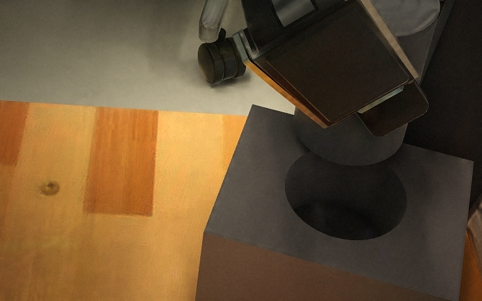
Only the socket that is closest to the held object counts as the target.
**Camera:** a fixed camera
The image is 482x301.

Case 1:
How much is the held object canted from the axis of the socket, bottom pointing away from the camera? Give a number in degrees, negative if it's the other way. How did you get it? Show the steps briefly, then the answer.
Bottom at (348, 125)
50 mm back along its center line: (371, 22)
If it were straight, that would be at (376, 22)
The difference has a component of 1.2 px toward the camera
At about 1.72 px/mm, that's 1.2 / 1.72 = 0.7 mm
Its upper end leans asin(0.7 / 50) = 1° that way, so its bottom points away from the camera
Answer: 1
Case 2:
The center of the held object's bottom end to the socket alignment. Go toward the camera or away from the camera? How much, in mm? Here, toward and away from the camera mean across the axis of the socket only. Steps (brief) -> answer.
Bottom at (348, 125), socket at (345, 191)
Gap along the axis ≈ 3.4 mm
Pushed straight in, it lands at (347, 131)
Its miss has a component of 57.8 px away from the camera
Scale that way ≈ 1.87 px/mm
Offset = 57.8 / 1.87 = 30.9 mm
Answer: Toward, 30.9 mm
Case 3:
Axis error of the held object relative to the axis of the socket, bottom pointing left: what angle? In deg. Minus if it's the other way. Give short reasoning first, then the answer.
Bottom at (348, 125)
50 mm back along its center line: (371, 22)
If it were straight, that would be at (376, 22)
The difference has a component of 5.0 px left
At about 2.91 px/mm, that's 5.0 / 2.91 = 1.7 mm
Its upper end leans asin(1.7 / 50) = 2° that way, so its bottom points right
Answer: -2
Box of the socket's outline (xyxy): [284, 147, 406, 240]
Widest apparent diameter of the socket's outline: 125 px
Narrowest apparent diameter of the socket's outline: 89 px
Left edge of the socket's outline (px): (286, 174)
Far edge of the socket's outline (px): (357, 150)
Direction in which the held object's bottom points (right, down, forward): [-0.07, 0.69, 0.72]
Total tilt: 2°
